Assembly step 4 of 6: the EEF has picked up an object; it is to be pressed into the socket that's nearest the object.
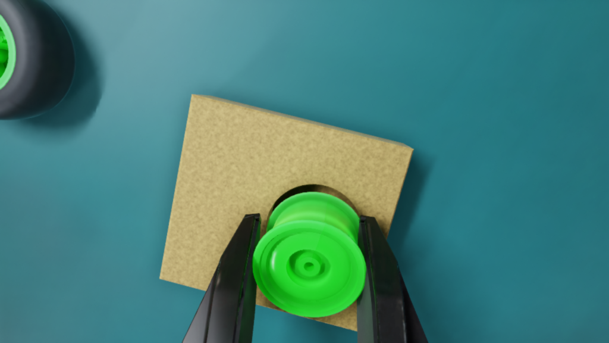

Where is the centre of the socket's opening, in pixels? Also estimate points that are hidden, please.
[313, 231]
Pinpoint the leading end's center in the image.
[315, 236]
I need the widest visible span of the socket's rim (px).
97 px
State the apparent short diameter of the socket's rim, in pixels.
92 px
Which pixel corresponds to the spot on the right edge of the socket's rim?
[362, 239]
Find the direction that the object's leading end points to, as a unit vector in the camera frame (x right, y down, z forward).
[0.13, -0.35, 0.93]
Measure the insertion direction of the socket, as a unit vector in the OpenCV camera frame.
[0.08, -0.18, 0.98]
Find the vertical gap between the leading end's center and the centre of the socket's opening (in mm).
4 mm
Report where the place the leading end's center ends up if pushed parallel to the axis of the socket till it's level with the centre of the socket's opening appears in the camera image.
[315, 232]
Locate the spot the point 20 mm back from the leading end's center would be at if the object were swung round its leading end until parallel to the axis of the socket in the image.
[311, 260]
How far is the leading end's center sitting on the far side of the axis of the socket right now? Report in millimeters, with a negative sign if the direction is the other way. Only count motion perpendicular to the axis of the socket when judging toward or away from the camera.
0
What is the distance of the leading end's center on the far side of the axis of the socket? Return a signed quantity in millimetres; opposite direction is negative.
0
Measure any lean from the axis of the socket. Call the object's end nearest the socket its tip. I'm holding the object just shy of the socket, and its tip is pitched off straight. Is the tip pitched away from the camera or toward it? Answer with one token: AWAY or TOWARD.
TOWARD
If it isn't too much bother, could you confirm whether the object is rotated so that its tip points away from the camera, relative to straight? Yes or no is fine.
No
